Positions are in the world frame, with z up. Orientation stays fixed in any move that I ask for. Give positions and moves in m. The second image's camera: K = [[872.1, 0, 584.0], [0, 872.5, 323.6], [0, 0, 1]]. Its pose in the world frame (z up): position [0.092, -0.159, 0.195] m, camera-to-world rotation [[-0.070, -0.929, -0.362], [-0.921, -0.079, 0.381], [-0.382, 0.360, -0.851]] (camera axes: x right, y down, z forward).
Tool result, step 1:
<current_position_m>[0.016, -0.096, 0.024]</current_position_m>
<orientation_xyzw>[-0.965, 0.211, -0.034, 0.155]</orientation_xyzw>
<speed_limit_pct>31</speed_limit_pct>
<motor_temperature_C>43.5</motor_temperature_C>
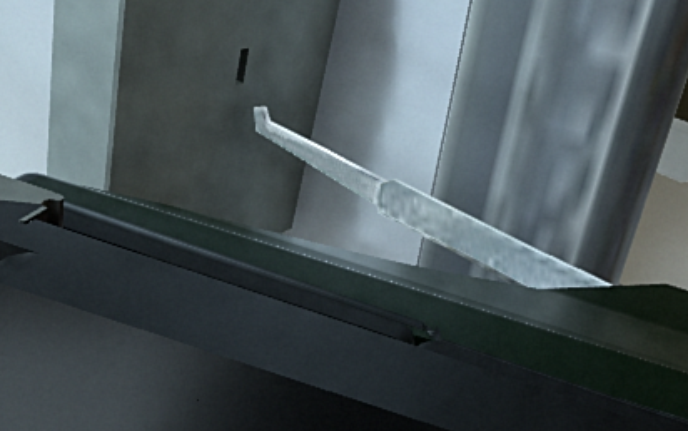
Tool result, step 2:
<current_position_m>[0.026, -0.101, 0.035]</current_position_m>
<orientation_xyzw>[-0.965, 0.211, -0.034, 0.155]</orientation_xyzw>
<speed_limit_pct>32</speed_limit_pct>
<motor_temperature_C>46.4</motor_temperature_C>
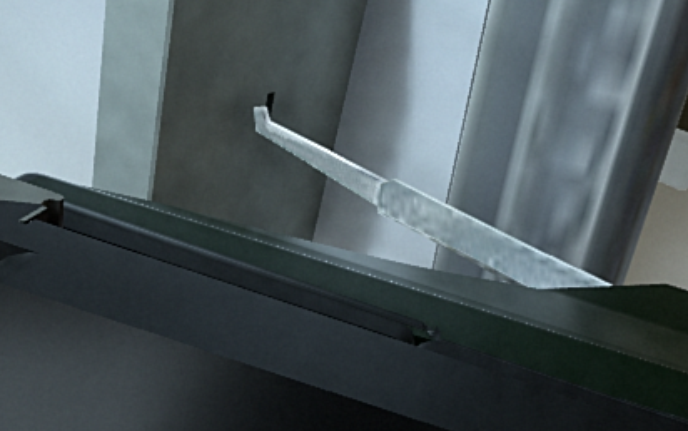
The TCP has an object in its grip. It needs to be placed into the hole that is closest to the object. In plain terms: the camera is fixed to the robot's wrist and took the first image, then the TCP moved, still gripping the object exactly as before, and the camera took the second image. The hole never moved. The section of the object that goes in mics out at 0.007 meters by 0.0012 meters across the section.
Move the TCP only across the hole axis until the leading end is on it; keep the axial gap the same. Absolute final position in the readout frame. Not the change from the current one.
[0.025, -0.101, 0.027]
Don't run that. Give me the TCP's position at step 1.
[0.016, -0.096, 0.024]
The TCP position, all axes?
[0.026, -0.101, 0.035]
